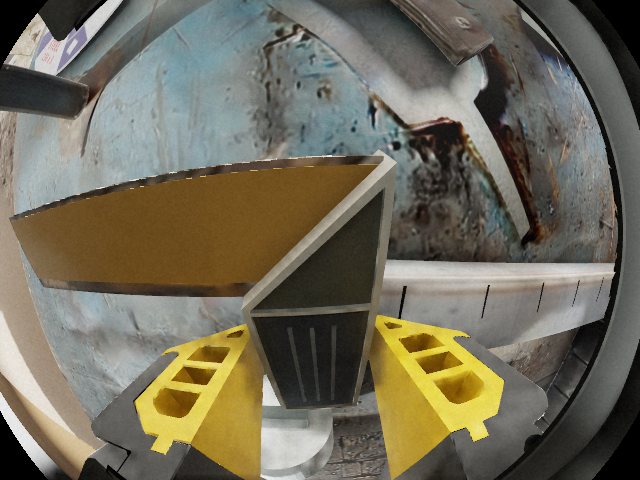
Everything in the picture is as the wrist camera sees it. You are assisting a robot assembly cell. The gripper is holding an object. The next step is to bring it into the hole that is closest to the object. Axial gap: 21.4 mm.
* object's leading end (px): (318, 398)
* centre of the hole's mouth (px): (273, 416)
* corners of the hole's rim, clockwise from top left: (243, 403), (308, 406), (308, 429), (239, 425)
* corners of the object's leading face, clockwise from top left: (283, 388), (353, 384), (356, 406), (282, 410)
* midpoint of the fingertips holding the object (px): (312, 330)
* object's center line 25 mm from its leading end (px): (317, 379)
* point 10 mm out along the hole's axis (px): (270, 409)
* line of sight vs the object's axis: 22°
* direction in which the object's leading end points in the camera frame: [0.03, 0.85, 0.53]
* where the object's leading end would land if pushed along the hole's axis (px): (320, 414)

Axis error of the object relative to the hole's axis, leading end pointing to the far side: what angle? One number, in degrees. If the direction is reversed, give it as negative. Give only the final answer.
8

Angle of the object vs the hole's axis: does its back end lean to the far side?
no

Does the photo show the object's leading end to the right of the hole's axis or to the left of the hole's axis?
right

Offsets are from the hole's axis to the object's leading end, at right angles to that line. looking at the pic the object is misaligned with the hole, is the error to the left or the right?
to the right

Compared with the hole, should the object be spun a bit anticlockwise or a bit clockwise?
clockwise

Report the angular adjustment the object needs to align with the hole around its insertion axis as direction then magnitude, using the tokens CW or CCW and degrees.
CW 2
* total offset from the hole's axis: 29.3 mm
